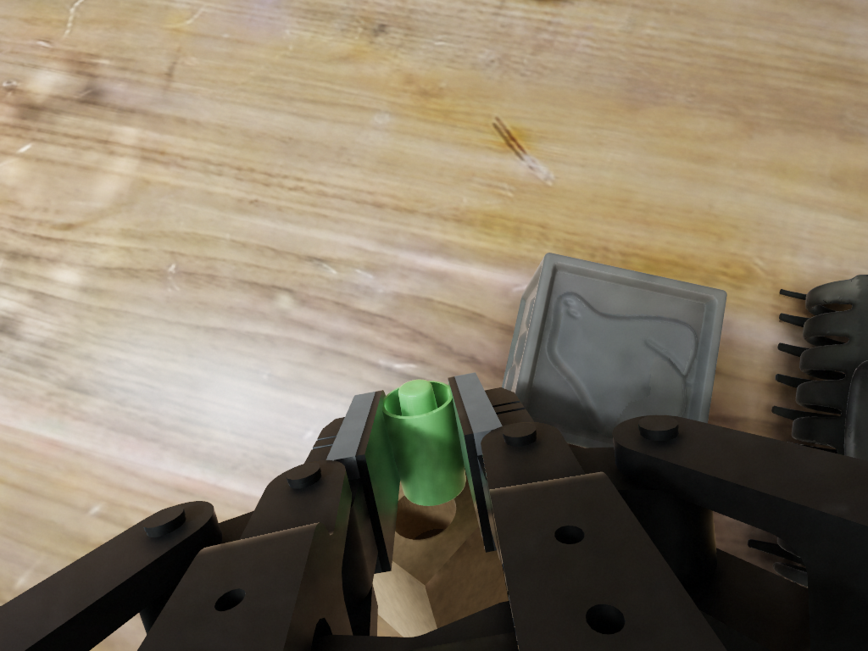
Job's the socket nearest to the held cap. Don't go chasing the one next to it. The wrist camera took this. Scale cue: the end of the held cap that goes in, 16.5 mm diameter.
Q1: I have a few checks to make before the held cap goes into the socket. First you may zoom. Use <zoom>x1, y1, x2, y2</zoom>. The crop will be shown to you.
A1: <zoom>300, 320, 590, 610</zoom>
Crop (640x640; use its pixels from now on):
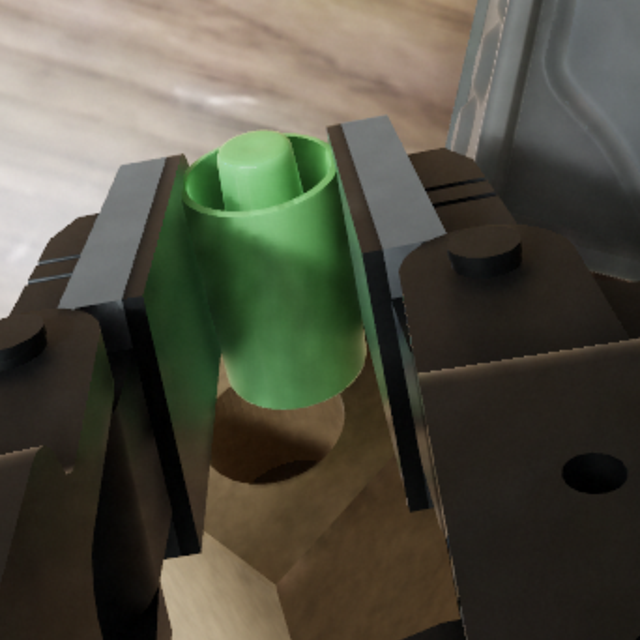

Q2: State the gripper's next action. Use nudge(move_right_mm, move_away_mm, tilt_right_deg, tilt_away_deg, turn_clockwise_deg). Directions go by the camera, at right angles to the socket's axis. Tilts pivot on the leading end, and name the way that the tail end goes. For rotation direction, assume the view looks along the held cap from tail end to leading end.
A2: nudge(-4.5, 4.4, -2, -4, 0)
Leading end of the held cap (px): (296, 360)
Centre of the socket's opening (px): (272, 422)
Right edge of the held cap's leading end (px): (365, 342)
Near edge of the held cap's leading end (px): (310, 407)
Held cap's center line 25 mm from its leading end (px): (256, 162)
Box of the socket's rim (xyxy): [200, 367, 344, 484]
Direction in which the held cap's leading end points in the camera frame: [0.17, 0.92, 0.34]

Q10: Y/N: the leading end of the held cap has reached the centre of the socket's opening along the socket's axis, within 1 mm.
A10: No
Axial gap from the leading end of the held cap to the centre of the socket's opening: 12.0 mm
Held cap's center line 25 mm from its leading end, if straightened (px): (250, 173)
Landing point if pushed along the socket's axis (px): (316, 439)
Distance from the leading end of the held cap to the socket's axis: 6.3 mm
